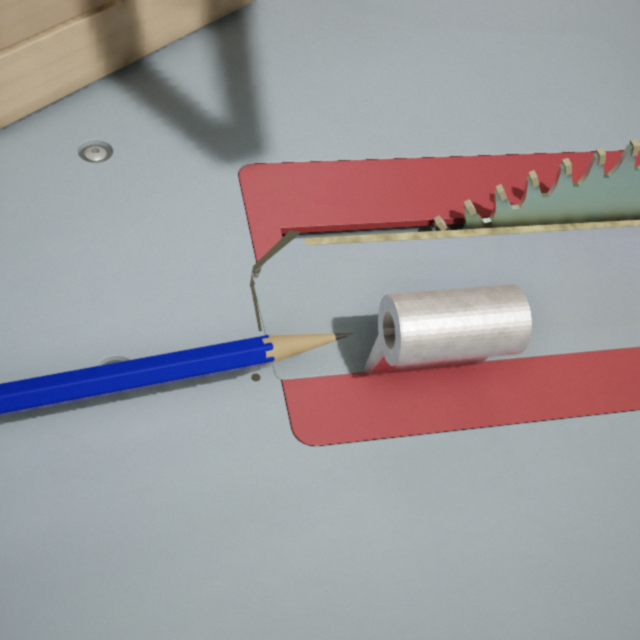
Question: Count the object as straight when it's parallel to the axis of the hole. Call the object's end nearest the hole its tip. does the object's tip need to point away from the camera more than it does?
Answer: no

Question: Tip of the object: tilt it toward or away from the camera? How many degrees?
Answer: Toward, 4°

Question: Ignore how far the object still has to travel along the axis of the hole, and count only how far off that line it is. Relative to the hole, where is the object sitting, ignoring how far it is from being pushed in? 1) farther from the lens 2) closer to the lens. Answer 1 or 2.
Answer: 2

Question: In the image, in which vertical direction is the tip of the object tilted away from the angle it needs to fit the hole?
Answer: Up

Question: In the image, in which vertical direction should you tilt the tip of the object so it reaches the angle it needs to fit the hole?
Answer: Down
